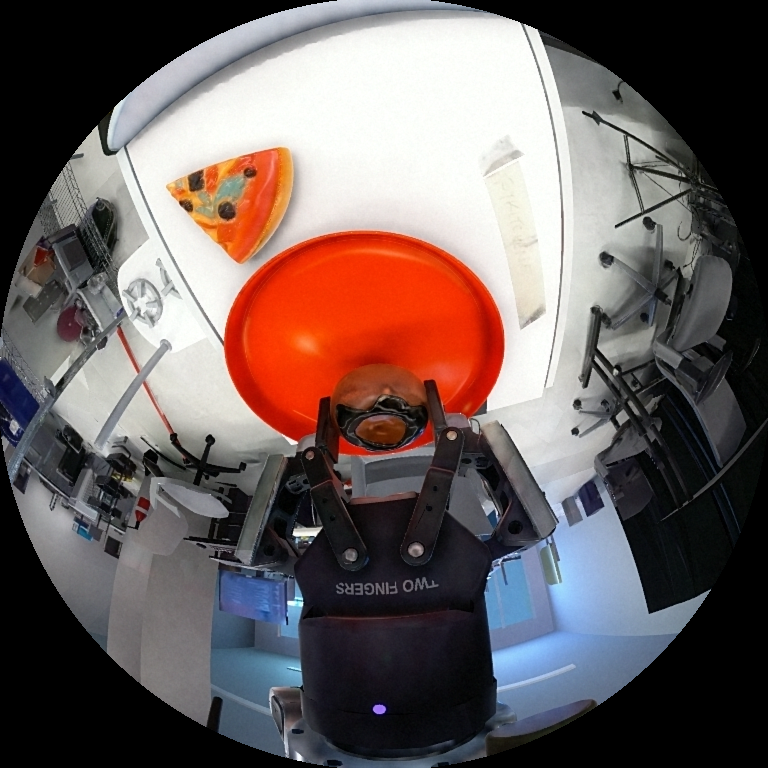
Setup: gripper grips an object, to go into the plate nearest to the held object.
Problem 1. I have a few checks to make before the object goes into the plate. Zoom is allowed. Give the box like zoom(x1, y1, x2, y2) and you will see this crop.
zoom(120, 60, 580, 520)
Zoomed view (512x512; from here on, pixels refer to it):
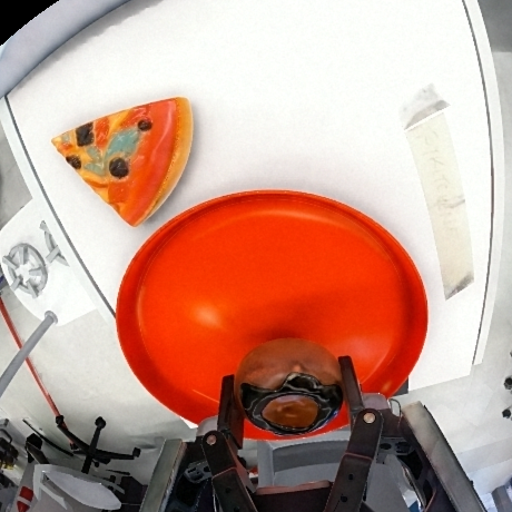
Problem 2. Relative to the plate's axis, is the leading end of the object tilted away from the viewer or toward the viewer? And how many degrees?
toward, 1°
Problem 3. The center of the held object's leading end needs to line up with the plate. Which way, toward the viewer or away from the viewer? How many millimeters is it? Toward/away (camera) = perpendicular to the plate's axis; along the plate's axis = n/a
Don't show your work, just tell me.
toward, 8.8 mm
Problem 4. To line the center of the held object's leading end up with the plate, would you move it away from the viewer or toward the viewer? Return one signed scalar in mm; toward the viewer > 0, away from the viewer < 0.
8.8
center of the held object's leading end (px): (288, 375)
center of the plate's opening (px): (271, 355)
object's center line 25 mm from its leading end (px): (290, 410)
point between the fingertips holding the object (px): (288, 370)
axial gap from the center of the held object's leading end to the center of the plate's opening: 7.9 mm
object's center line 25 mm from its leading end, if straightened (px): (290, 410)
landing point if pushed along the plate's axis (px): (287, 365)
